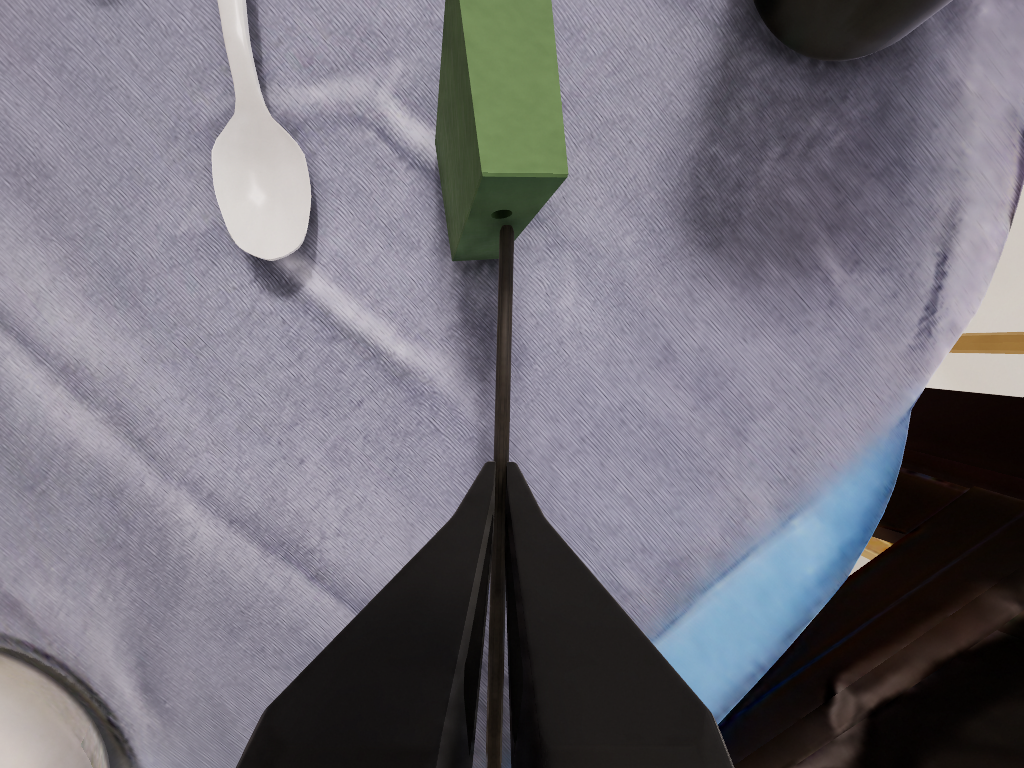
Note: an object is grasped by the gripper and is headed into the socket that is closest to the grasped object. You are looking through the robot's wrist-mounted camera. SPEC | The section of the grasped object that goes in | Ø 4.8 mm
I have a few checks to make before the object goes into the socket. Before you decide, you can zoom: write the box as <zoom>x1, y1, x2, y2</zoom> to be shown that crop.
<zoom>430, 160, 590, 320</zoom>
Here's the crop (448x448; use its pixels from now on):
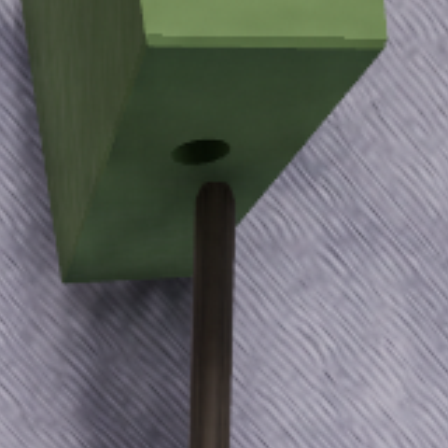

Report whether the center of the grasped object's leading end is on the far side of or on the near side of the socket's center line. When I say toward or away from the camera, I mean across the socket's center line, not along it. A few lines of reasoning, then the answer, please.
Leading end at (215, 186), socket at (200, 152)
Gap along the axis ≈ 0.6 mm
Pushed straight in, it lands at (215, 180)
Its miss has a component of 30.1 px to the far side
Scale that way ≈ 3.7 px/mm
Offset = 30.1 / 3.7 = 8.1 mm
Answer: far side

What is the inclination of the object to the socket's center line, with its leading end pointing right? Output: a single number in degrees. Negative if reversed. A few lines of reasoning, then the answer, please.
Leading end at (215, 186)
20 mm back along its center line: (211, 378)
If it were straight, that would be at (239, 376)
The difference has a component of 28.2 px left
At about 9.08 px/mm, that's 28.2 / 9.08 = 3.1 mm
Its back end leans asin(3.1 / 20) = 9° that way, so its leading end points right
Answer: 9
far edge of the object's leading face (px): (216, 193)
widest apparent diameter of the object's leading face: 41 px
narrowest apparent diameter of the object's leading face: 14 px
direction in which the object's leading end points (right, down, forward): [0.03, -0.99, -0.14]
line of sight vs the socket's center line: 69°
